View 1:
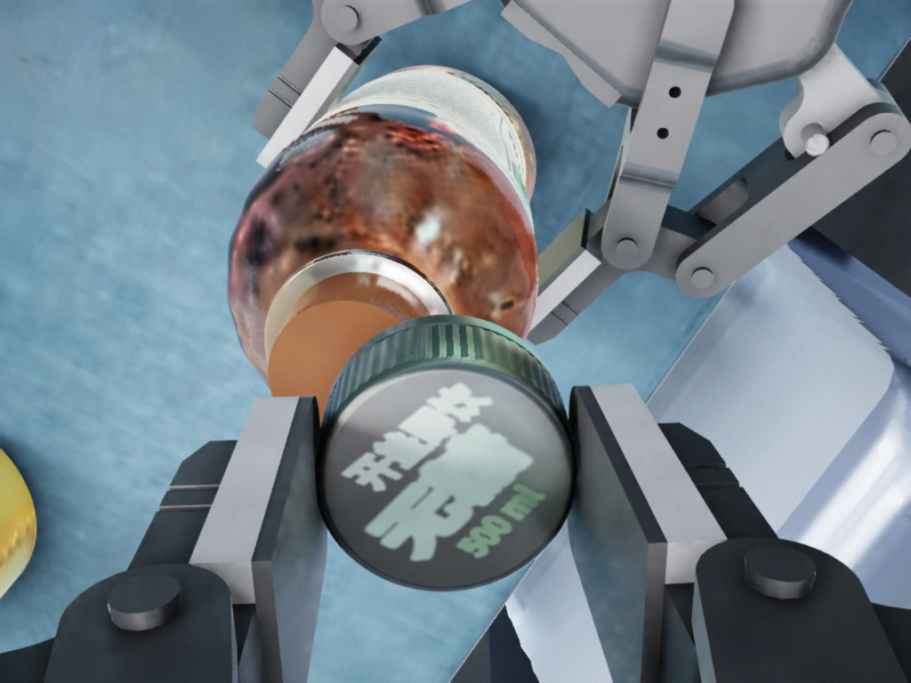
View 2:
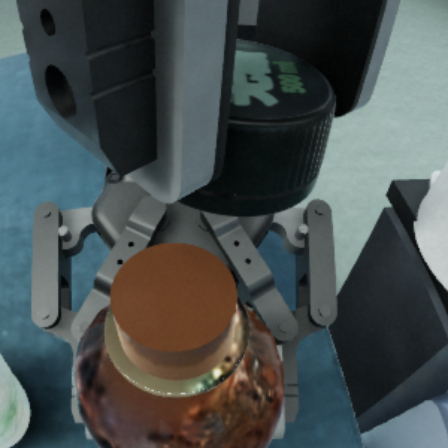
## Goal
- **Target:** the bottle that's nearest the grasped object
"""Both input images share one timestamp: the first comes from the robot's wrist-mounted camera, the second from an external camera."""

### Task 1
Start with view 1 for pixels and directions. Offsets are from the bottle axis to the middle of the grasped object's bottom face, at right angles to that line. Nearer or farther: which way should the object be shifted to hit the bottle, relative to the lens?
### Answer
Farther

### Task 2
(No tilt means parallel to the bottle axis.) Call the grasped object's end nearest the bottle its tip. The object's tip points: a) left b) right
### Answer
a

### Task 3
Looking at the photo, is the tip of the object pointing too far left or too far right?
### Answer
It's pointing too far left.

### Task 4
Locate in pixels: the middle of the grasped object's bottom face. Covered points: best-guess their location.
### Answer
(444, 426)

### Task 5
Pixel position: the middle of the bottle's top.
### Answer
(349, 377)

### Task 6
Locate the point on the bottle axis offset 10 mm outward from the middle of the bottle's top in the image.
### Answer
(341, 404)

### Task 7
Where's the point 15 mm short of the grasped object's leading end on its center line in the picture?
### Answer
(449, 482)

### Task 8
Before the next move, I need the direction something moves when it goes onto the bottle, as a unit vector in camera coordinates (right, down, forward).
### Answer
[0.01, -0.36, 0.93]

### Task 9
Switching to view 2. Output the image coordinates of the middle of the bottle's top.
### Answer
(173, 292)

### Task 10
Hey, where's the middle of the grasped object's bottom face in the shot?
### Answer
(228, 154)

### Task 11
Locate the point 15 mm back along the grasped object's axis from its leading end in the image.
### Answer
(238, 76)

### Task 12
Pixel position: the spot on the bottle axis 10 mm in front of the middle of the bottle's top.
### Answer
(172, 262)

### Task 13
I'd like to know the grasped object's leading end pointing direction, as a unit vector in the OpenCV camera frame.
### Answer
[0.01, 0.55, 0.84]

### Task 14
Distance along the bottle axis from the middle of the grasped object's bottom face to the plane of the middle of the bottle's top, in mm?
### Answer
24.1 mm

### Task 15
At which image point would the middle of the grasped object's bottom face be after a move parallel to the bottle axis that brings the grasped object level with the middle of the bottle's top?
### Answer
(219, 243)

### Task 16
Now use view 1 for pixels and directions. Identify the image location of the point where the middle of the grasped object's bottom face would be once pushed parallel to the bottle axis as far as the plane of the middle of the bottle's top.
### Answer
(448, 356)

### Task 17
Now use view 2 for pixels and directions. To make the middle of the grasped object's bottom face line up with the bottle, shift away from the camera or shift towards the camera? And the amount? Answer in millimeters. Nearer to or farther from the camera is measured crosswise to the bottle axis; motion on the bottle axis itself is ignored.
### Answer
towards, 13.0 mm
